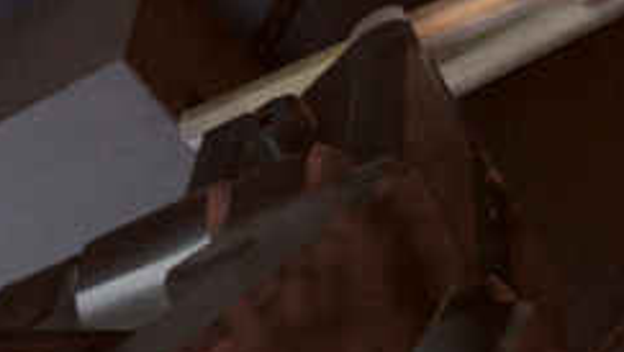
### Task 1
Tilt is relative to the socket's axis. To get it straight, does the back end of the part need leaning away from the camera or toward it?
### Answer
Away from the camera
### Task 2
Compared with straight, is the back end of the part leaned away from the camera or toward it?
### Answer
Toward the camera
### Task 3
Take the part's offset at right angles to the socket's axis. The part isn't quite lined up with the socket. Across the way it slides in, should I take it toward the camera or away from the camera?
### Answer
away
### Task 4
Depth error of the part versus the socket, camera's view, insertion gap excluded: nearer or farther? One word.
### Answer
nearer
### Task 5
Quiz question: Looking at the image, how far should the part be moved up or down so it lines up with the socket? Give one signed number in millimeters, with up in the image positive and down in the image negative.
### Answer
+2 mm
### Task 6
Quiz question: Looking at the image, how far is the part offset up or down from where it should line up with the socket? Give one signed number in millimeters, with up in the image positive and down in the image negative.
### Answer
-2 mm
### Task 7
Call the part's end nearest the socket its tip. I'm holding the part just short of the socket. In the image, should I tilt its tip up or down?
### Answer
Down
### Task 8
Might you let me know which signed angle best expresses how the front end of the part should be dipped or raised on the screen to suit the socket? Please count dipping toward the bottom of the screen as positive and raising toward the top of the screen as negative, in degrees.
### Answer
+2.8°
